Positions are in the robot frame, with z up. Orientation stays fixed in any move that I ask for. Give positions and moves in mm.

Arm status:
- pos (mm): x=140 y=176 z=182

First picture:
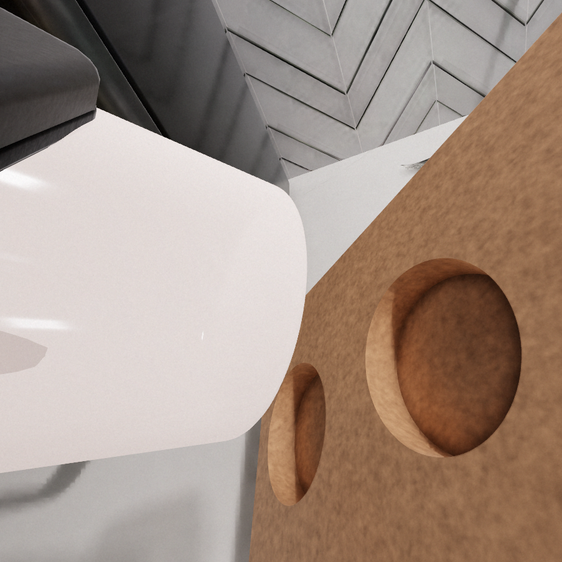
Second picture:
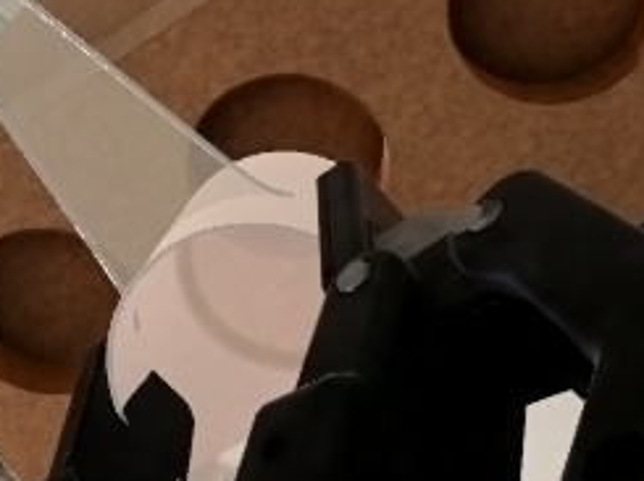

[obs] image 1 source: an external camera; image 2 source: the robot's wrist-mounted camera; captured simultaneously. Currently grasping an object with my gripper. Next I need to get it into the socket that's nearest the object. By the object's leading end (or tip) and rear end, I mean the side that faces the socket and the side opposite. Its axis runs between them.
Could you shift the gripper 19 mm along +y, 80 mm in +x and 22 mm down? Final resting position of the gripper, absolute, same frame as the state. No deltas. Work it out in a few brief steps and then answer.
Now at x=140 y=176 z=182
Move by x=80 y=19 z=-22
x: 140 + 80 = 220
y: 176 + 19 = 195
z: 182 - 22 = 160
=> x=220 y=195 z=160
